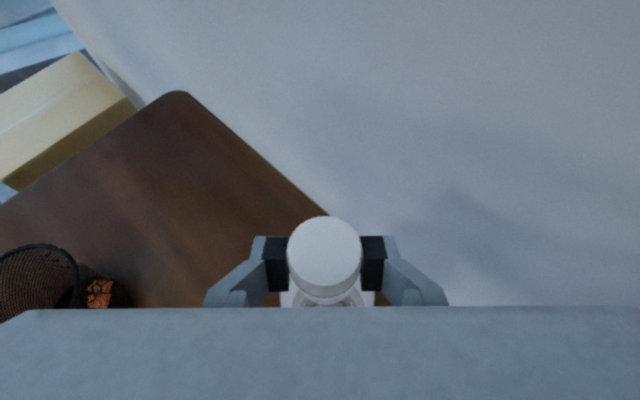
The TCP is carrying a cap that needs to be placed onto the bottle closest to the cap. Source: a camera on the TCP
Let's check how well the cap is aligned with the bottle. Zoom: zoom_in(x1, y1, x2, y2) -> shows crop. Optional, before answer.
zoom_in(250, 200, 390, 340)
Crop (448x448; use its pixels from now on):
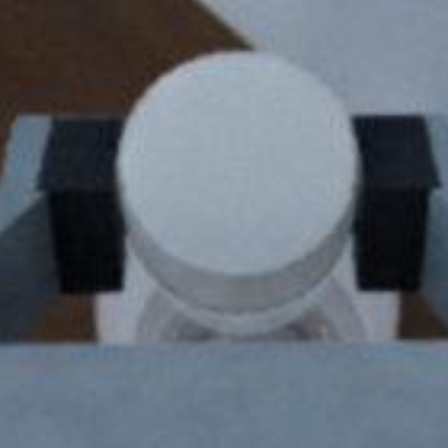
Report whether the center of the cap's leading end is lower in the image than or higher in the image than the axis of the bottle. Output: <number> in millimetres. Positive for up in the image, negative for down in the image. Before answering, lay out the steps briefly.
Leading end at [238, 202], bottle at [242, 228]
Gap along the axis ≈ 29.9 mm
Pushed straight on, it lands at [242, 254]
Its miss has a component of 26.6 px down in the image
Scale that way ≈ 6.1 px/mm
Offset = 26.6 / 6.1 = 4.4 mm
Final answer: -4.4
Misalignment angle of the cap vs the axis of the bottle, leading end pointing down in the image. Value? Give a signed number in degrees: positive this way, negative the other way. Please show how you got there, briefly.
Leading end at [238, 202]
10 mm back along its center line: [238, 178]
If it were straight, that would be at [237, 180]
The difference has a component of 1.4 px up in the image
At about 7.45 px/mm, that's 1.4 / 7.45 = 0.2 mm
Its back end leans asin(0.2 / 10) = 1° that way, so its leading end points down in the image
Final answer: 1
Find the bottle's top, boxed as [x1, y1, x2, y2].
[141, 133, 342, 331]
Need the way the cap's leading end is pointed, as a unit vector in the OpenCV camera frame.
[0.01, 0.46, 0.89]
